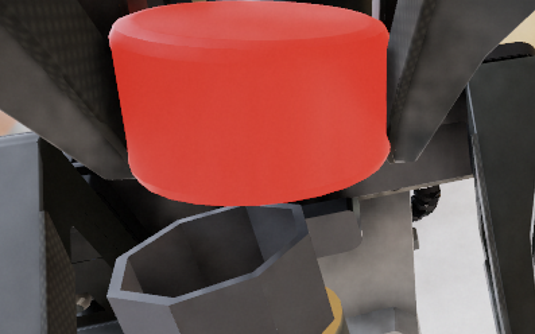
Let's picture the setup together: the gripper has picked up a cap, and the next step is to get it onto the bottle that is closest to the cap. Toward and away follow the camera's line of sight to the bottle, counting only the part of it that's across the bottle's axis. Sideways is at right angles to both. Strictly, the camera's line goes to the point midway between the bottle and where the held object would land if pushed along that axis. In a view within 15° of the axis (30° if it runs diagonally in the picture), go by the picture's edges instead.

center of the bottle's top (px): (214, 245)
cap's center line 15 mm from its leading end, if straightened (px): (240, 57)
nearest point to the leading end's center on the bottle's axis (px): (187, 173)
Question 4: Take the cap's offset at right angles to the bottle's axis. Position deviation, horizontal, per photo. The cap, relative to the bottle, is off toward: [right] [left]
Right
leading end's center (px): (271, 160)
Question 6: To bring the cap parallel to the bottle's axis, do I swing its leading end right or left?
right
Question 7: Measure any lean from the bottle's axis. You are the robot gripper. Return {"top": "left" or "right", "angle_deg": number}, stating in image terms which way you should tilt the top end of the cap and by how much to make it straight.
{"top": "left", "angle_deg": 10}
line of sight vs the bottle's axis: 64°
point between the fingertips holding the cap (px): (275, 138)
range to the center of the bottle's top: 10.5 cm
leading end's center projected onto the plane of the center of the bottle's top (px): (293, 231)
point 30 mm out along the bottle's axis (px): (140, 44)
